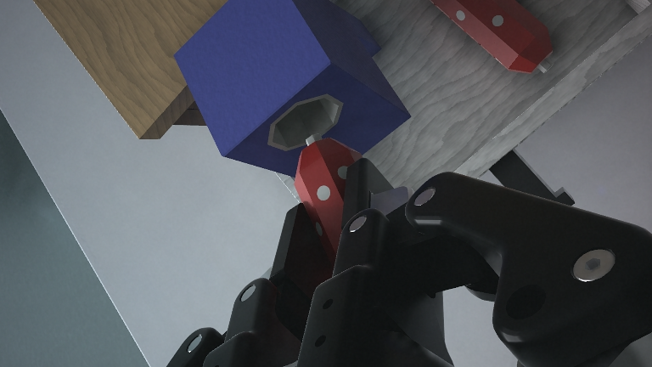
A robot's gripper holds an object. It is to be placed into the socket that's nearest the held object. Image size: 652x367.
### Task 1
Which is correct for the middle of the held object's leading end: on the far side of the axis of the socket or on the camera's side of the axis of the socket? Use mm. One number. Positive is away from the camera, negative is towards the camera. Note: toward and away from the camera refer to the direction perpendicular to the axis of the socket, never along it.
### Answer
+2.8
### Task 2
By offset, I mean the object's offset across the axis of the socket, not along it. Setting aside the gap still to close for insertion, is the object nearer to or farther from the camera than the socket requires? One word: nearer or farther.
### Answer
farther
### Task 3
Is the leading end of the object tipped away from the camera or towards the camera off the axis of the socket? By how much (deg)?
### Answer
5.4 degrees towards
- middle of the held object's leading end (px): [312, 137]
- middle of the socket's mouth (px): [305, 123]
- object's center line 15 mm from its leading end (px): [331, 176]
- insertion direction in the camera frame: [-0.45, -0.80, 0.40]
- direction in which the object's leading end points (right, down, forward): [-0.40, -0.86, 0.31]
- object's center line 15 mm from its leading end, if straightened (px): [333, 173]
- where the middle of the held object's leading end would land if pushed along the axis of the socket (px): [307, 127]
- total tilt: 6.9 degrees
